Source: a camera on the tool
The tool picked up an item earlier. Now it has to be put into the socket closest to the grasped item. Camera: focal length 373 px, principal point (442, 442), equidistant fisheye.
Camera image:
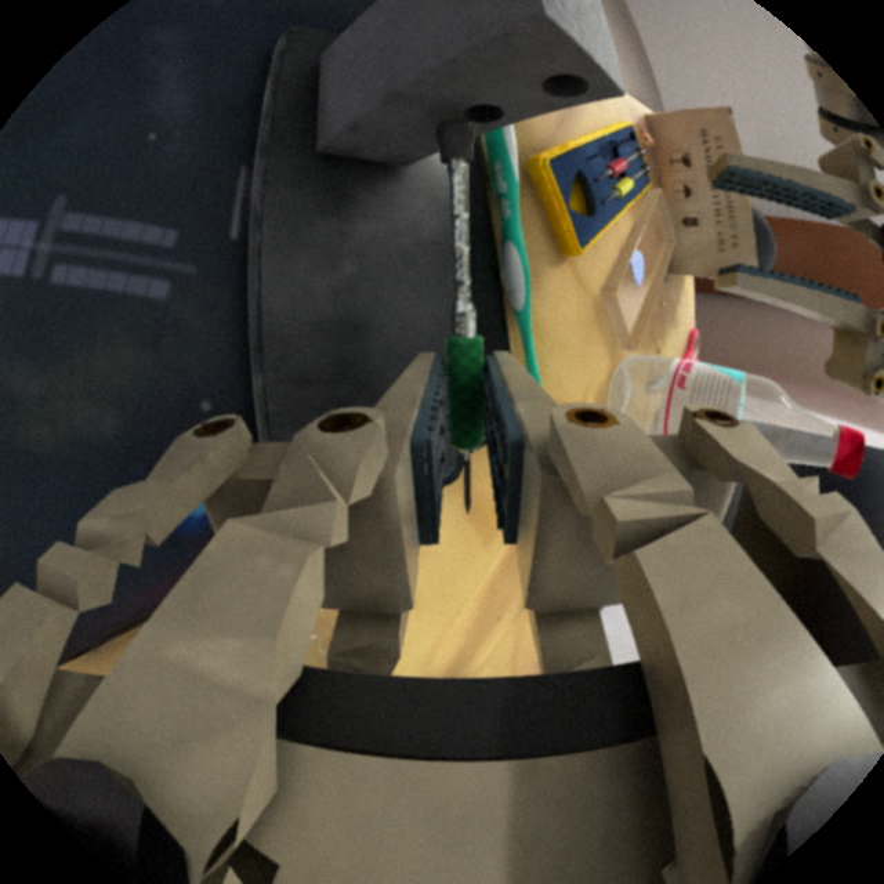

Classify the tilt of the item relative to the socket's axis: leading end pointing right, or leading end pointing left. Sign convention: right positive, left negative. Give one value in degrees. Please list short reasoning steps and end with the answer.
Leading end at (454, 124)
50 mm back along its center line: (463, 319)
If it were straight, that would be at (463, 322)
The difference has a component of 1.1 px left
At about 4.21 px/mm, that's 1.1 / 4.21 = 0.3 mm
Its back end leans asin(0.3 / 50) = 0° that way
Answer: 0

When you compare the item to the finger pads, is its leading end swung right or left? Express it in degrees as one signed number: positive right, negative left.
0

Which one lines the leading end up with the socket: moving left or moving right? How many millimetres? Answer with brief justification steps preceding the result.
Leading end at (454, 124), socket at (483, 114)
Gap along the axis ≈ 4.6 mm
Pushed straight in, it lands at (453, 110)
Its miss has a component of 29.5 px left
Scale that way ≈ 4.16 px/mm
Offset = 29.5 / 4.16 = 7.1 mm
Answer: 7.1 mm right

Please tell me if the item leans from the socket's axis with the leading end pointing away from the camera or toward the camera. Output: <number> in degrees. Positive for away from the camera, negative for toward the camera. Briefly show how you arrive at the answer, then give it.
If it were straight, the item would be seen about 62° from end-on
It's seen about 69° from end-on
Its back end leans 69 - 62 = 7° away from the camera, so its leading end points toward the camera
Answer: -7

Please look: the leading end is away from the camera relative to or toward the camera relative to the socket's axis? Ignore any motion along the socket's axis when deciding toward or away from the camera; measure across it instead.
toward

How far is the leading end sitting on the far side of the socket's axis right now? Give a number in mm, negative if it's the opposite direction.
-2.8
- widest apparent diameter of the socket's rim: 42 px
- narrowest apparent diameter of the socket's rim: 18 px
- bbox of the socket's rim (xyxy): [462, 104, 504, 122]
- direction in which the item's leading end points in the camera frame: [-0.05, -0.89, -0.46]
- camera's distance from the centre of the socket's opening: 10.4 cm
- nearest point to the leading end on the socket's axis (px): (484, 128)
